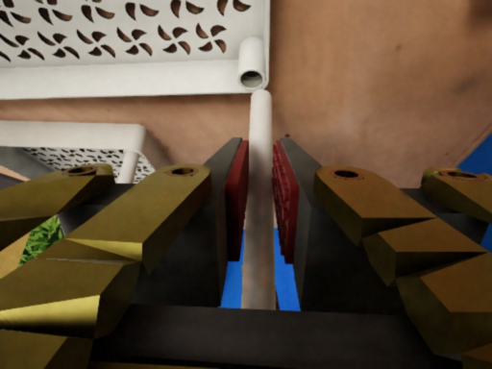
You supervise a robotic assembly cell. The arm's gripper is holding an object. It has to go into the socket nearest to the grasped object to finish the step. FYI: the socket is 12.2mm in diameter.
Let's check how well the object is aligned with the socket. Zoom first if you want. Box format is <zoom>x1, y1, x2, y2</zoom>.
<zoom>210, 60, 310, 160</zoom>
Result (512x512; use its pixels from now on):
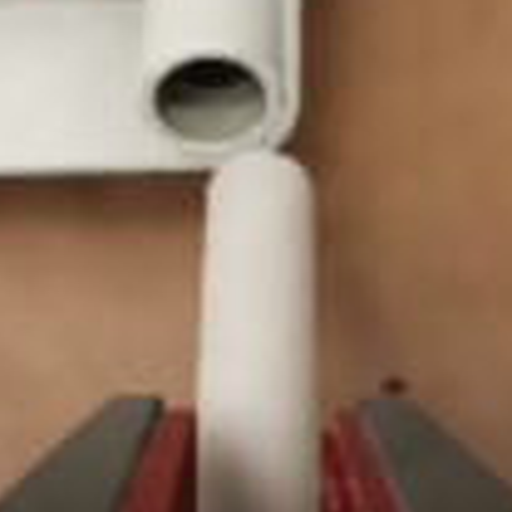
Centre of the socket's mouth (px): x=210, y=105
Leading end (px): x=259, y=194
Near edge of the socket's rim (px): x=210, y=59
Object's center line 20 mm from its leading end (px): x=258, y=315
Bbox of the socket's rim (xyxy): [155, 59, 266, 146]
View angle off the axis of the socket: 43.9°
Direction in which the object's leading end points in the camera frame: [0.04, -0.85, 0.52]
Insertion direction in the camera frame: [0.03, -0.92, 0.38]
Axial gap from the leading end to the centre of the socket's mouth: 3.7 mm
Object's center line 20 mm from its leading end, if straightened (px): x=258, y=335
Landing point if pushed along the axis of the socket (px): x=260, y=169
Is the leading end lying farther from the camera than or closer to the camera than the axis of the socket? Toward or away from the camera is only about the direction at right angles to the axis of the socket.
Farther
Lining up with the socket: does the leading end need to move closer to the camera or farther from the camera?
Closer
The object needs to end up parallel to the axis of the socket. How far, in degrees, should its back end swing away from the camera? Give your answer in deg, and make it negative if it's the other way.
9.0
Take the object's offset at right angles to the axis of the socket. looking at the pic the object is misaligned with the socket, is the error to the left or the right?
to the right
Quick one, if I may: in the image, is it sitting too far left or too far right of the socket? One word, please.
right
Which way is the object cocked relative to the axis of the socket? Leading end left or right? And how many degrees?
0.2° right
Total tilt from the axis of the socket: 9.0°
